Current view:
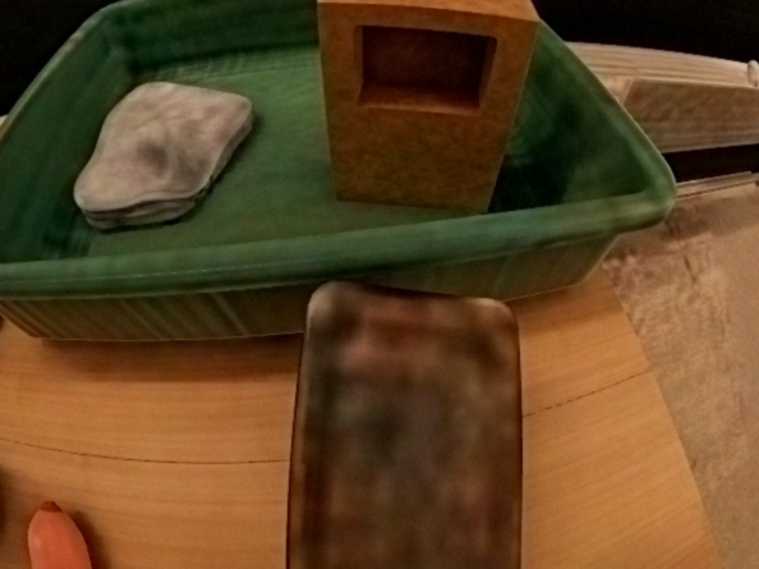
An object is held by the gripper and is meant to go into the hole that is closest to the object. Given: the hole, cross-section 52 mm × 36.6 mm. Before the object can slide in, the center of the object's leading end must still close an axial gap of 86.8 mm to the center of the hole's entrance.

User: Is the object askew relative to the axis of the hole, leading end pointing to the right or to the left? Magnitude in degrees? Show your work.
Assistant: Leading end at x=403, y=308
50 mm back along its center line: x=397, y=501
If it were straight, that would be at x=389, y=503
The difference has a component of 7.5 px to the right
At about 4.43 px/mm, that's 7.5 / 4.43 = 1.7 mm
Its rear end leans asin(1.7 / 50) = 2° that way, so its leading end points to the left
Answer: Left, 2°

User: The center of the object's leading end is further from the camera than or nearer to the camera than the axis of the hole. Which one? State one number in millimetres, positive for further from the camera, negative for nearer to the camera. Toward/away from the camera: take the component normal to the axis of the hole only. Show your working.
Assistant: Leading end at x=403, y=308, hole at x=421, y=72
Gap along the axis ≈ 86.8 mm
Pushed straight in, it lands at x=418, y=109
Its miss has a component of 36.8 px further from the camera
Scale that way ≈ 2.11 px/mm
Offset = 36.8 / 2.11 = 17.4 mm
Answer: 17.4

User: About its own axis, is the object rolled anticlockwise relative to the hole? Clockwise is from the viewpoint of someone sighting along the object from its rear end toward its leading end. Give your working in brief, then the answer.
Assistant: Across its leading end, its midline runs from x=320, y=297 to x=479, y=316
Matched to the hole, that would run from x=321, y=303 to x=484, y=311
So it's rolled about 12° clockwise
Answer: No

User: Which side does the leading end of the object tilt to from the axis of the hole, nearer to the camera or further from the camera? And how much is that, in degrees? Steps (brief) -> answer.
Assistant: If it were straight, the object would be seen about 65° from end-on
It's seen about 72° from end-on
Its rear end leans 72 - 65 = 7° further from the camera, so its leading end points nearer to the camera
Answer: Nearer, 7°
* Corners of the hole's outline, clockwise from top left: x=352, y=24, x=498, y=37, x=481, y=116, x=355, y=106
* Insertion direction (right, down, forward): [0.04, -0.75, 0.65]
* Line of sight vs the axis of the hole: 31°
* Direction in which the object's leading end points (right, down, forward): [0.02, -0.83, 0.56]
